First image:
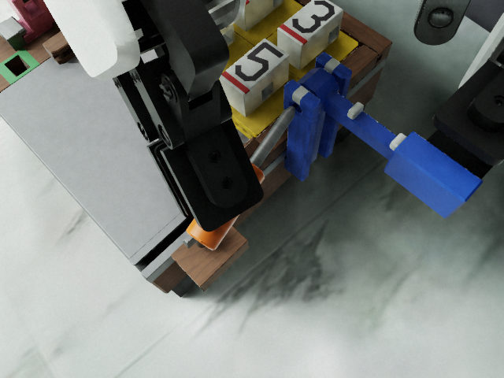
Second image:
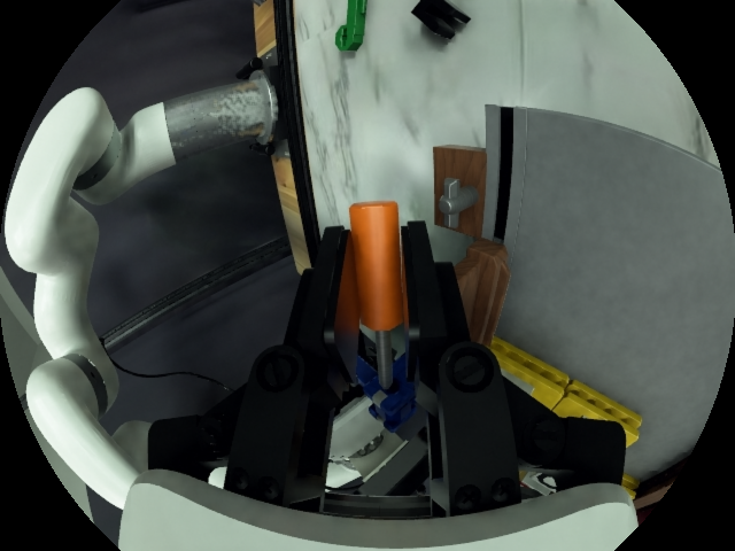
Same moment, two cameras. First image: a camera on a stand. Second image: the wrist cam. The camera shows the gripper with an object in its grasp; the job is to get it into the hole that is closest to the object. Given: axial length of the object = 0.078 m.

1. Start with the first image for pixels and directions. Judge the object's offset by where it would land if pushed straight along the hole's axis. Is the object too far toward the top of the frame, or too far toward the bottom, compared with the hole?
Too far toward the top
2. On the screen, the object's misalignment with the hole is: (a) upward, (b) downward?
(a) upward
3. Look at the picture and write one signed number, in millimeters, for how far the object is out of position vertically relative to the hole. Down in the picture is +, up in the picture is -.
-1.0 mm
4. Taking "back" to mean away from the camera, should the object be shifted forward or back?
back
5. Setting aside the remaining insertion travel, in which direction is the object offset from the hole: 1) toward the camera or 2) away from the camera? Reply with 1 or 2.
1
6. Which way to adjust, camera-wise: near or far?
Far.
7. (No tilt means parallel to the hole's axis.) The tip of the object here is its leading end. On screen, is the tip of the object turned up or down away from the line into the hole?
up
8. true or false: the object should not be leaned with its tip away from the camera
false
